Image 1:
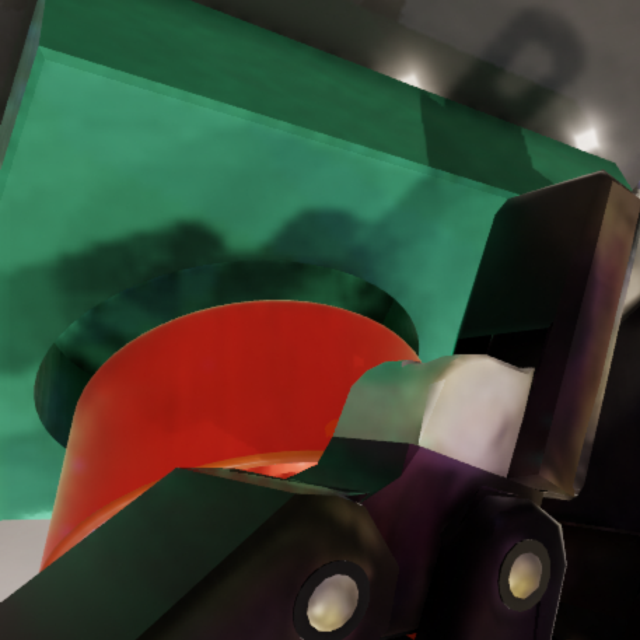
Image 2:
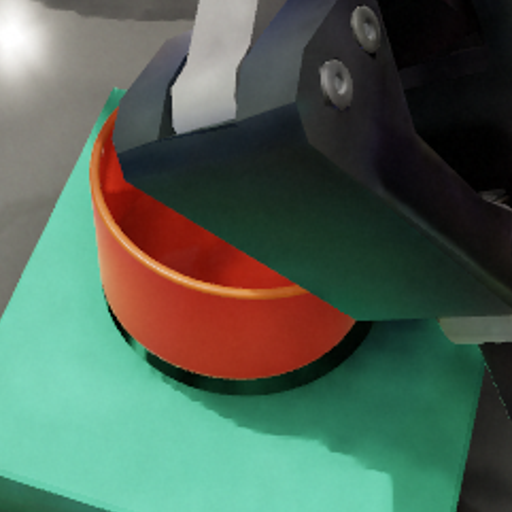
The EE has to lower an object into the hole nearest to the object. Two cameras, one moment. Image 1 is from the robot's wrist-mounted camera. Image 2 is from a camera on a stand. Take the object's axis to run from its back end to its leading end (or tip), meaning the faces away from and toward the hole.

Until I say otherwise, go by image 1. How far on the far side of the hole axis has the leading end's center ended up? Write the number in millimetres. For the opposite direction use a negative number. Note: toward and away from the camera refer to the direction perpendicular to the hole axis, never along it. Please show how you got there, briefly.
Image 1: leading end at (265, 408), hole at (245, 384)
Image 2: leading end at (230, 270), hole at (240, 268)
Let g be the gap along the axis, d the offset away from image 1's camera, and s the offset to the right in image 1
s ≈ 2.9 mm
In image 1 it looks 4.9 mm out along the axis: 0.81 g + 0.59 d - 0.01 s = 4.9
In image 2 it looks -2.2 mm across the axis (right is positive): -0.98 d + 0.21 s = -2.2
Solving: g = 4.0 mm, d = 2.9 mm
Final answer: +2.9

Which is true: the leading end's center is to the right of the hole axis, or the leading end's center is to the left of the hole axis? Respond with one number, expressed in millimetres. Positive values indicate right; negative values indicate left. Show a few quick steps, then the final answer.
Leading end at (265, 408), hole at (245, 384)
Gap along the axis ≈ 4.0 mm
Pushed straight in, it lands at (263, 390)
Its miss has a component of 16.8 px right
Scale that way ≈ 5.77 px/mm
Offset = 16.8 / 5.77 = 2.9 mm
Final answer: +2.9

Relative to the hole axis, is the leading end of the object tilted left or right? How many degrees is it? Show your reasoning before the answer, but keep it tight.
Leading end at (265, 408)
10 mm back along its center line: (267, 453)
If it were straight, that would be at (271, 455)
The difference has a component of 4.0 px left
At about 6.09 px/mm, that's 4.0 / 6.09 = 0.7 mm
Its back end leans asin(0.7 / 10) = 4° that way, so its leading end points right
Final answer: right, 4°

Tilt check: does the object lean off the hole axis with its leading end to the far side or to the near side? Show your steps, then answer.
Leading end at (265, 408)
10 mm back along its center line: (267, 453)
If it were straight, that would be at (271, 455)
The difference has a component of 2.1 px to the near side
At about 2.97 px/mm, that's 2.1 / 2.97 = 0.7 mm
Its back end leans asin(0.7 / 10) = 4° that way, so its leading end points to the far side
Final answer: far side
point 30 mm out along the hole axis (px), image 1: (263, 536)
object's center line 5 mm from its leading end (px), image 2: (232, 256)
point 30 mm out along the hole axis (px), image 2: (246, 185)
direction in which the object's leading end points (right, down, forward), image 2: [-0.02, 0.58, 0.81]
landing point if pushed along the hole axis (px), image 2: (230, 280)

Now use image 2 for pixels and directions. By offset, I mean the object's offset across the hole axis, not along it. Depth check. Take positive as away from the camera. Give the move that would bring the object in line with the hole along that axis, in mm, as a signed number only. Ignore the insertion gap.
+3.4

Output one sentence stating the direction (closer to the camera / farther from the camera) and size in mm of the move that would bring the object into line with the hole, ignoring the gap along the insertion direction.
Move it 3.4 mm farther from the camera.
